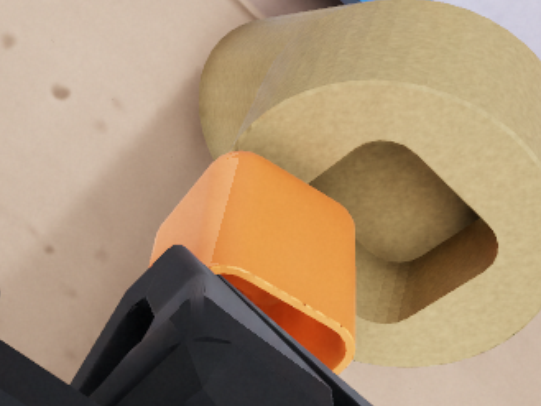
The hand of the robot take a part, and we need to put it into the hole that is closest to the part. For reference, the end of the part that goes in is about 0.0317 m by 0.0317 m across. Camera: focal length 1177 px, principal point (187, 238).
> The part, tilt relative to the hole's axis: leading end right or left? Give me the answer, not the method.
Left
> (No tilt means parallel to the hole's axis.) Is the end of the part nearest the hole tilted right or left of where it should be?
left
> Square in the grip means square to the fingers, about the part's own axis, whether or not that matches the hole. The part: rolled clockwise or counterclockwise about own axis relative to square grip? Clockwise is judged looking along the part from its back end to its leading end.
Counterclockwise
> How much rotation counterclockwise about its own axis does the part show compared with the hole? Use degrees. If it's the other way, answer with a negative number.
+9
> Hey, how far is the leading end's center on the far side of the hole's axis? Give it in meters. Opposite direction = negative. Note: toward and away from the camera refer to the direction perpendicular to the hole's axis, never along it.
+0.0054
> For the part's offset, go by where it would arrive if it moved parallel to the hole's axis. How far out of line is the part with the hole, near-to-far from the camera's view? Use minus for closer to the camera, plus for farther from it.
+5.4 mm
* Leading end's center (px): (254, 229)
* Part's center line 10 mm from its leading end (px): (250, 262)
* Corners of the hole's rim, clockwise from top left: (255, 223), (386, 124), (516, 252), (378, 336)
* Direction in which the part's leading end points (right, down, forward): [0.12, -0.61, 0.78]
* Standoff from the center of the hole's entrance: 0.0034 m
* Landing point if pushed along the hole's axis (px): (258, 220)
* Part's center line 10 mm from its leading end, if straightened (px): (242, 260)
